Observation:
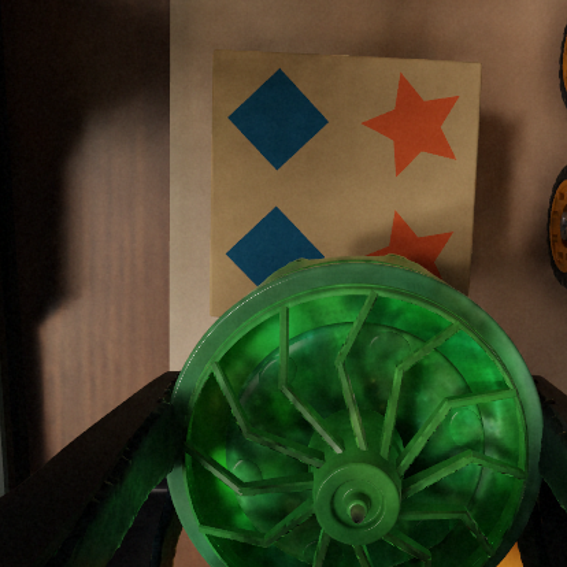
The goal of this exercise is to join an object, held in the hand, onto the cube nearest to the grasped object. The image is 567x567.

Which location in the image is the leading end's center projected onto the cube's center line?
(345, 194)

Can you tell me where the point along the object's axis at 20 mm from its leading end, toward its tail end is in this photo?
(355, 448)

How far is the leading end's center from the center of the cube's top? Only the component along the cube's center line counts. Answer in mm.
Unclear when looking along the axis: about 10 to 22 mm. A look from the side would settle it.

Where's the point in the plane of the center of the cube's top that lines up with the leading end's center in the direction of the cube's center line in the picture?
(351, 367)

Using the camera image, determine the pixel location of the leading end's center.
(353, 394)

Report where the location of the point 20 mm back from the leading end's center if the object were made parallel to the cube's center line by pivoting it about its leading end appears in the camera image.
(358, 447)

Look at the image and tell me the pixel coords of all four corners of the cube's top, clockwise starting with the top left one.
(210, 46), (485, 59), (469, 327), (206, 319)

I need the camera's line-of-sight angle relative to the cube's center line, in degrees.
2

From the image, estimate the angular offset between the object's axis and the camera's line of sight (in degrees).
21

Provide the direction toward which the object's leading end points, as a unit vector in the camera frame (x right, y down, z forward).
[-0.02, -0.12, 0.99]

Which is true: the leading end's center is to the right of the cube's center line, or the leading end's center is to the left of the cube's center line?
right

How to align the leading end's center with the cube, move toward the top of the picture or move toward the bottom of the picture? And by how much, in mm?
33.4 mm up

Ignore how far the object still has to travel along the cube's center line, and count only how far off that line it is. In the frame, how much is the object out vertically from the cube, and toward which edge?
33.4 mm, toward the bottom edge

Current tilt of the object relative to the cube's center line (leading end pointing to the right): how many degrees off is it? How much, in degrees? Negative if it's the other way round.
1

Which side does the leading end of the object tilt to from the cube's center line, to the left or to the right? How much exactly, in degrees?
1 degree right

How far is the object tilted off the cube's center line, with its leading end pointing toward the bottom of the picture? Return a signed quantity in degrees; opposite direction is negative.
-1
